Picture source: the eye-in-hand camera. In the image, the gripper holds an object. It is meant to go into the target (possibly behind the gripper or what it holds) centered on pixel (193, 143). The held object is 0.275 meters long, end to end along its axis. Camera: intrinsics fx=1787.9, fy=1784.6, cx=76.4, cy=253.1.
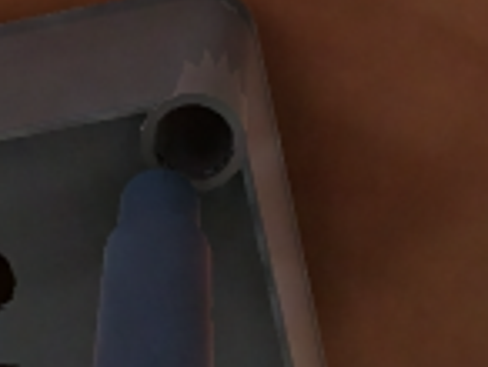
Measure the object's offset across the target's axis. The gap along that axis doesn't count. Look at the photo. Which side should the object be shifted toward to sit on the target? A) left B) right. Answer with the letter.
B
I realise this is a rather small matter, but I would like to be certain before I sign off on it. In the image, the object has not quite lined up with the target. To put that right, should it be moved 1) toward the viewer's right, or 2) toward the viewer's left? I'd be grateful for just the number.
1
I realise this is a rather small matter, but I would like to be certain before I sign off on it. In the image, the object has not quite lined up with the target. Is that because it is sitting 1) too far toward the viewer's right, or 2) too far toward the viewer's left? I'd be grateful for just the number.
2
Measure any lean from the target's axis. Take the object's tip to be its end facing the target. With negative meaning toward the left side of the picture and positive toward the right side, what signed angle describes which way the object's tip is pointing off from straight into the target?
-2°
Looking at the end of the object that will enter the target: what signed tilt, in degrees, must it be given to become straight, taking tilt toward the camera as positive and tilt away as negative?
-4°
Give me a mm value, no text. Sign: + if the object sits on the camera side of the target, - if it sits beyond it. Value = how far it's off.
-9.8
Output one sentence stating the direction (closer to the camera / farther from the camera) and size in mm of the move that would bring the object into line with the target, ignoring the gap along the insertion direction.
Move it 9.8 mm closer to the camera.
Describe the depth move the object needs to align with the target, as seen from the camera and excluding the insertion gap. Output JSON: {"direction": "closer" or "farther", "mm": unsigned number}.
{"direction": "closer", "mm": 9.8}
